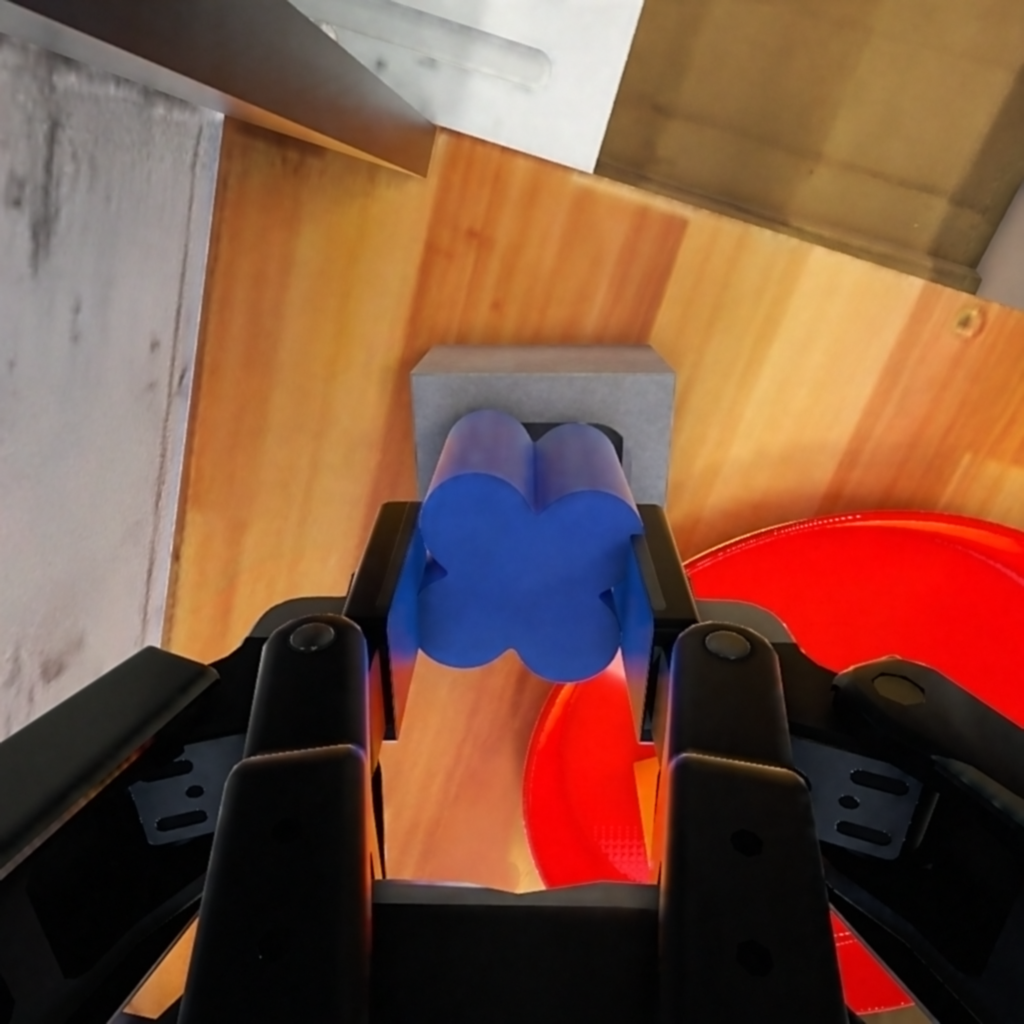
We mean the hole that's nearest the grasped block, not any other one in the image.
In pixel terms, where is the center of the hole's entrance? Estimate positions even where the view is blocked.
[546, 503]

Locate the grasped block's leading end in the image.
[524, 497]

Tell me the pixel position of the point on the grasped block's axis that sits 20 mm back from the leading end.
[524, 536]

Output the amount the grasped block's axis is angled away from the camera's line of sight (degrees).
21

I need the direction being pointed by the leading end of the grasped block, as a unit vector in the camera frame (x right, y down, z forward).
[0.02, -0.38, 0.92]

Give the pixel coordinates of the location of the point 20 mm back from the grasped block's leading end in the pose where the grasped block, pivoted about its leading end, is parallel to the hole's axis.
[522, 535]

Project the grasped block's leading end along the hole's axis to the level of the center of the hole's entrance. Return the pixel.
[524, 490]

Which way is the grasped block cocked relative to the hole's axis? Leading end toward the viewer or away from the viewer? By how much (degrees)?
1° toward

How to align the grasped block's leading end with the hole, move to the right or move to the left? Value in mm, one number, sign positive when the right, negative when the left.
4.7

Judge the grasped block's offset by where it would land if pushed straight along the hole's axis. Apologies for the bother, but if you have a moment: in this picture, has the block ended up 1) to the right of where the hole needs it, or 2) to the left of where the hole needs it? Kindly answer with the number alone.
2

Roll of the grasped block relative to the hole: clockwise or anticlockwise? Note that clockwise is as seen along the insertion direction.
Clockwise

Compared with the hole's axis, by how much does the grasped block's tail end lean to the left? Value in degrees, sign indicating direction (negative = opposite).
-1

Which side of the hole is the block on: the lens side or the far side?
the lens side

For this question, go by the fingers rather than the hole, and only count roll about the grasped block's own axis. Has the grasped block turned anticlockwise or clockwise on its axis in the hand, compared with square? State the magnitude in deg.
9° clockwise
